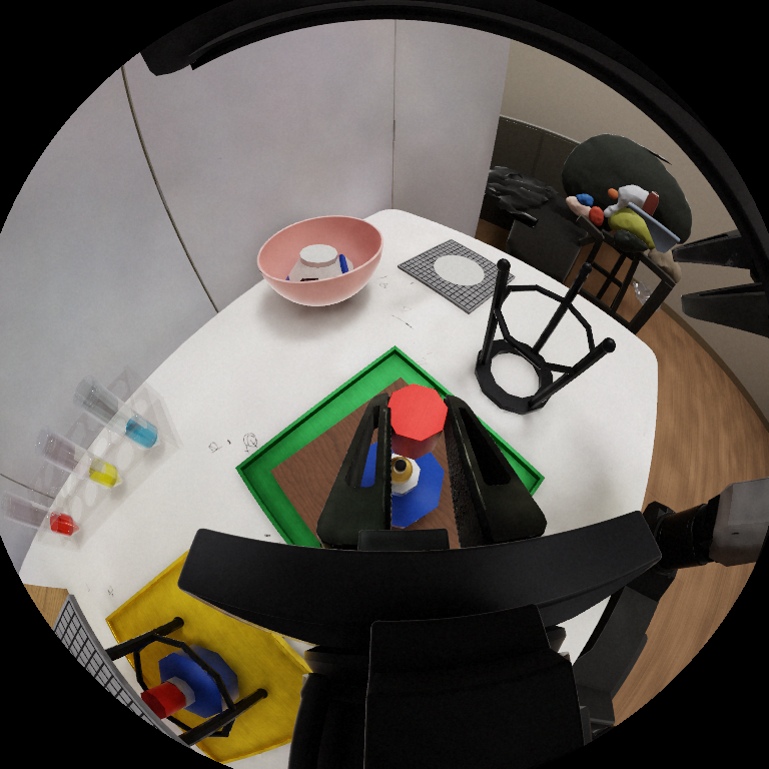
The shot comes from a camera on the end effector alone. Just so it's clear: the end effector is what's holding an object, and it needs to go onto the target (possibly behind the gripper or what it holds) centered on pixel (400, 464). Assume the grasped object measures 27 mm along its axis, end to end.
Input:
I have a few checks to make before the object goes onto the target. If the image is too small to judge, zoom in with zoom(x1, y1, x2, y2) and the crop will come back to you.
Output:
zoom(350, 390, 460, 500)
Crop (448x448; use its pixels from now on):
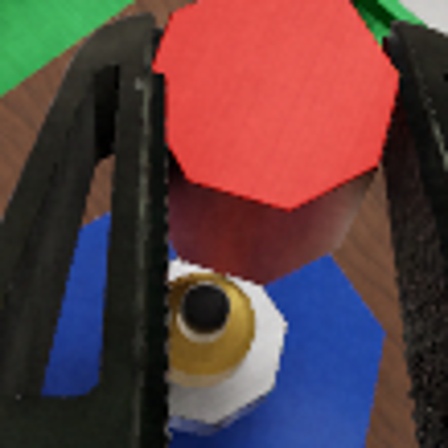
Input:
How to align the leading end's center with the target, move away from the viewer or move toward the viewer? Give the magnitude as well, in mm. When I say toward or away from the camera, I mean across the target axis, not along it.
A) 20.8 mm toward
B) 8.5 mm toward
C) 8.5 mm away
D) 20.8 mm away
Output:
B
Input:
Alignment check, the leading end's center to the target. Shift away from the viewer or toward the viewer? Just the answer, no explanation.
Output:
Toward
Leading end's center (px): (251, 183)
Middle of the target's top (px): (206, 304)
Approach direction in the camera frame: [-0.01, 0.51, 0.86]
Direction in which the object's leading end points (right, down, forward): [0.01, 0.51, 0.86]
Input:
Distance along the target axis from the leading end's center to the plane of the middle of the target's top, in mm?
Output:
Can't tell exactly from nearly end-on: roughly 17 to 34 mm. A side view would help.
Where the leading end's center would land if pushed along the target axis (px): (233, 250)
